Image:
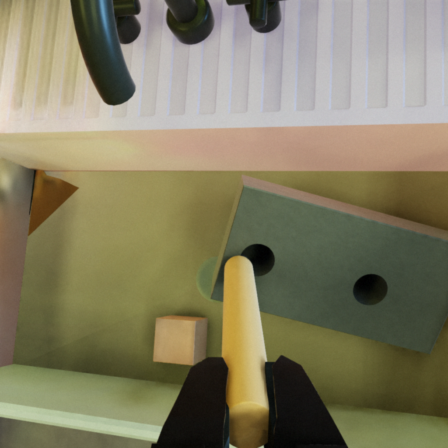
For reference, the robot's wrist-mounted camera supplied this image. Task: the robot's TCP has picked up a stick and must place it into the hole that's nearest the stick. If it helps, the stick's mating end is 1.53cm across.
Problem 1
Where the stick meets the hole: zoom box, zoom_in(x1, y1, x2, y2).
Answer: zoom_in(170, 200, 300, 330)
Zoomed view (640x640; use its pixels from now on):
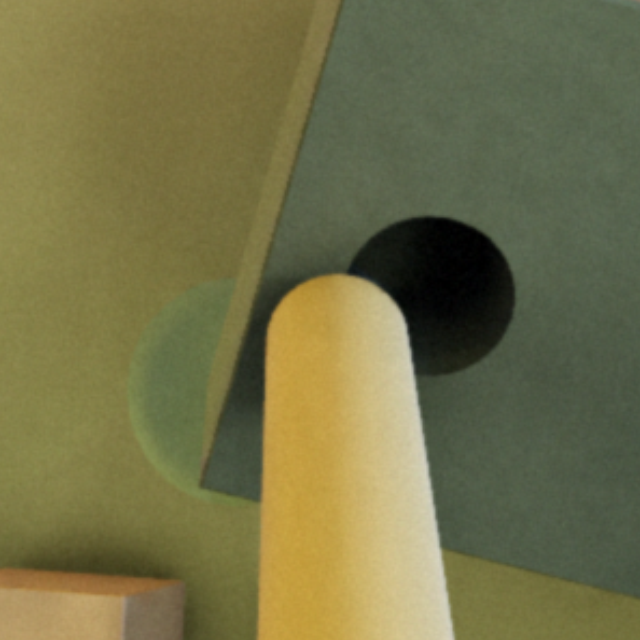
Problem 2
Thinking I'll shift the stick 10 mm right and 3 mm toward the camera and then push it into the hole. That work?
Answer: Yes. It's already straight, so go ahead.
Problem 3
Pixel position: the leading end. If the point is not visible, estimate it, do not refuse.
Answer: [337, 339]
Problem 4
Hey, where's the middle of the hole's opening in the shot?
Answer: [429, 297]
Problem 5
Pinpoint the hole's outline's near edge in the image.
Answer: [420, 216]
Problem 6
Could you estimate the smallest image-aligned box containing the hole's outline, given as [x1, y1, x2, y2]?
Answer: [343, 216, 515, 375]
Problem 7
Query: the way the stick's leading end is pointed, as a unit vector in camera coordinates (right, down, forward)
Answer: [0.00, -0.26, 0.97]
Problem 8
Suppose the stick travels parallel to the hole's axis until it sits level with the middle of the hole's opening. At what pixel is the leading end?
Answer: [336, 331]
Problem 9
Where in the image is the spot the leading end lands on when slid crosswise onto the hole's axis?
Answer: [430, 304]
